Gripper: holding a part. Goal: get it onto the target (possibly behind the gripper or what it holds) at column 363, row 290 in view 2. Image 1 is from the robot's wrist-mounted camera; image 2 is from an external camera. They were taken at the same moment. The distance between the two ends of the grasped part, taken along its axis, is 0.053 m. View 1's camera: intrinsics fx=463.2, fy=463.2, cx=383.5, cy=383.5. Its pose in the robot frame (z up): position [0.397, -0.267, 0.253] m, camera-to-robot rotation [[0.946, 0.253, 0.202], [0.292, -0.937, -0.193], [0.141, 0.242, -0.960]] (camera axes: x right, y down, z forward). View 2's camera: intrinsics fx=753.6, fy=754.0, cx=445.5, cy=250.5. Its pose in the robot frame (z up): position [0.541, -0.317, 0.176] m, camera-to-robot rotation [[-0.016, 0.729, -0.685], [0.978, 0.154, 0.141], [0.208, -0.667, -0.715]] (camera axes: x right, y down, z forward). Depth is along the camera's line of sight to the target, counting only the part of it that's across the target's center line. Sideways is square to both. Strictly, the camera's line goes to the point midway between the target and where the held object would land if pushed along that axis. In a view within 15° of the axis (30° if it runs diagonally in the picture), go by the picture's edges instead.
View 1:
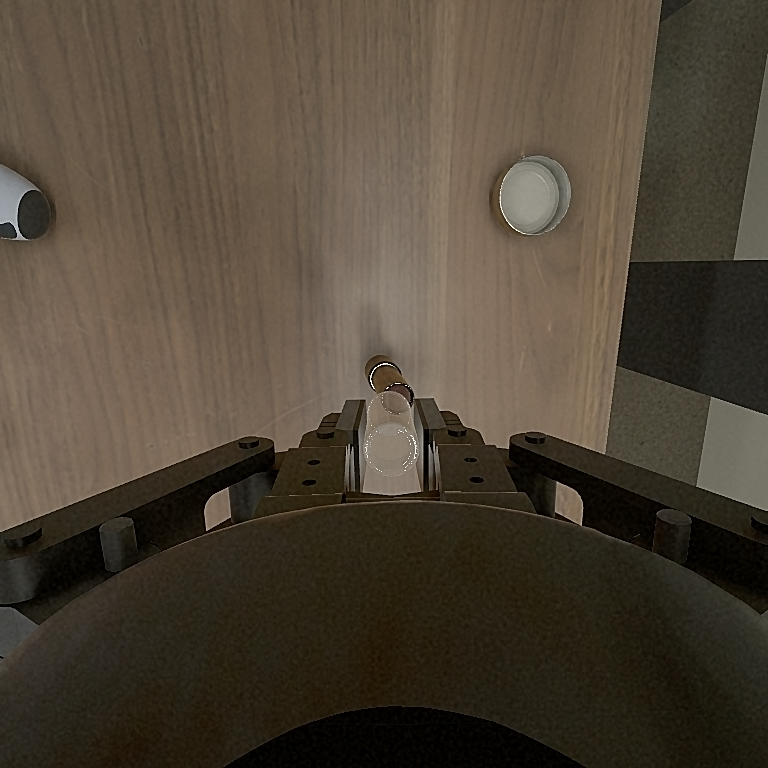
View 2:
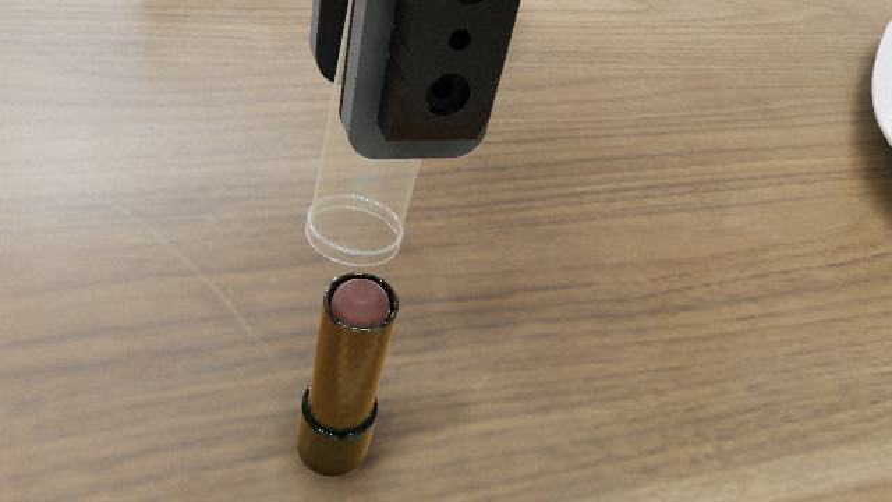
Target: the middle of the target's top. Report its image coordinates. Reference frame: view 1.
(399, 400)

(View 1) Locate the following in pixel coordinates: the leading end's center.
(389, 412)

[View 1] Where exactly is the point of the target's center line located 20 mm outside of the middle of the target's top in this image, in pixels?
(408, 414)

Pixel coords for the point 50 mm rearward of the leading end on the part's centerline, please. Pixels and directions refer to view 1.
(391, 447)

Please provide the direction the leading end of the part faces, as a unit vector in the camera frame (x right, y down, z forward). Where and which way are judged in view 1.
[0.00, -0.16, 0.99]

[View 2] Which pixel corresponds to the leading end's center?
(353, 235)

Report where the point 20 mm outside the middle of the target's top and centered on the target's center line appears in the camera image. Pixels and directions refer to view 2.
(378, 218)

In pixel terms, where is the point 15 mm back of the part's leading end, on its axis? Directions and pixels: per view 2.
(368, 170)

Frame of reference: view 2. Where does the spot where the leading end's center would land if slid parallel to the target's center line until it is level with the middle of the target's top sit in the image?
(347, 268)

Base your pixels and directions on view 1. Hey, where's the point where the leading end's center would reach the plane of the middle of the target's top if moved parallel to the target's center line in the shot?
(385, 405)

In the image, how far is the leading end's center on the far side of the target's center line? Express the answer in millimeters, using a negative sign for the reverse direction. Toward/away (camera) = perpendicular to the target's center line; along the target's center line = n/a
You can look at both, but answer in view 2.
4.8

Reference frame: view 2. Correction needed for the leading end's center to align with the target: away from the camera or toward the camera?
Toward

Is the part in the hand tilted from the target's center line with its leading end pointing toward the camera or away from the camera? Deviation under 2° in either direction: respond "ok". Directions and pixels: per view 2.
Toward

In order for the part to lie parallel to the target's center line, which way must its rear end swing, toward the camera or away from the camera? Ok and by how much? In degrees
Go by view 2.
Toward, 9°

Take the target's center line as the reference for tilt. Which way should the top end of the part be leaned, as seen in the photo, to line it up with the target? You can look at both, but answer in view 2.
Left

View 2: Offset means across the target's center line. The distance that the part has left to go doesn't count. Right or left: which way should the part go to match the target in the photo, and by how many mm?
Right, 3.9 mm

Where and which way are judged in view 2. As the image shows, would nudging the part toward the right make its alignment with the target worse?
No

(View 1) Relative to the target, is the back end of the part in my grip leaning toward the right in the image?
No

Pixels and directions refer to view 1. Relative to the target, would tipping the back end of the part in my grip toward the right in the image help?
Yes

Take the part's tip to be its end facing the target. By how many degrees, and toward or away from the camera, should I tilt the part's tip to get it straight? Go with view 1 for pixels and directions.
8 degrees, toward the camera.

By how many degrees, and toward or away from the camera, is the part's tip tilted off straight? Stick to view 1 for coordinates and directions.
8 degrees, away from the camera.
